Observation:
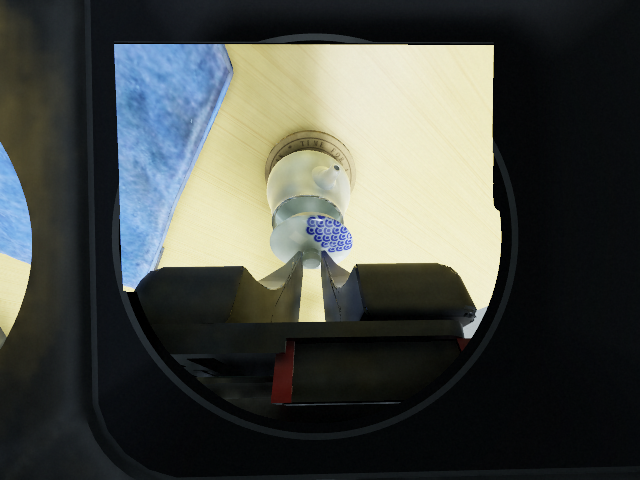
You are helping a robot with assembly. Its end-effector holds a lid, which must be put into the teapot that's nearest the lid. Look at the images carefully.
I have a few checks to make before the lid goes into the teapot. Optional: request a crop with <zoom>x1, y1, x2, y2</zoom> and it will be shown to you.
<zoom>210, 160, 360, 310</zoom>
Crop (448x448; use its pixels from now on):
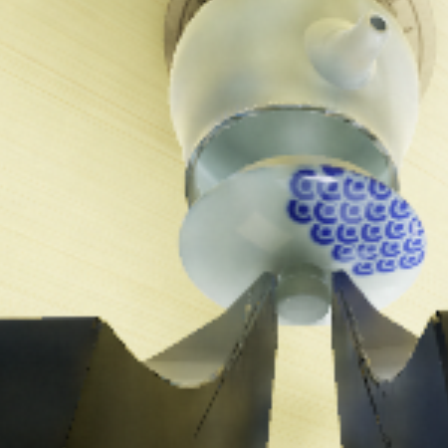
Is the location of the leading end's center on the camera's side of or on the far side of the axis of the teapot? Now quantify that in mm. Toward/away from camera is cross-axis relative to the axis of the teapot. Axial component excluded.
Camera's side, 3.5 mm
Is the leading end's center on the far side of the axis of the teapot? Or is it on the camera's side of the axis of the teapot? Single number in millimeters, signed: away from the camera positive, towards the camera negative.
-3.5
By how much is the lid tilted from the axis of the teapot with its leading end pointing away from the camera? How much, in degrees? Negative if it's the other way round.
-5
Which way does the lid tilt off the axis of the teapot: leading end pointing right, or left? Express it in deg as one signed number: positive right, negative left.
0
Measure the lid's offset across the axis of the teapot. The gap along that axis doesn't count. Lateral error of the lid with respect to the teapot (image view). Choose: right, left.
Right
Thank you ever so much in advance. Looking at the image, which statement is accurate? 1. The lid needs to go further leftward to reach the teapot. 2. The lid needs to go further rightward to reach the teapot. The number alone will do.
1
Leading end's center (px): x=303, y=224
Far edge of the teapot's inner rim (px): x=292, y=266
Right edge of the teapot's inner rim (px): x=393, y=199
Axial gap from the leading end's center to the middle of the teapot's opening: 15.4 mm
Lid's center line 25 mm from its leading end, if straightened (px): x=302, y=295
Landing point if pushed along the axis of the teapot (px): x=303, y=188
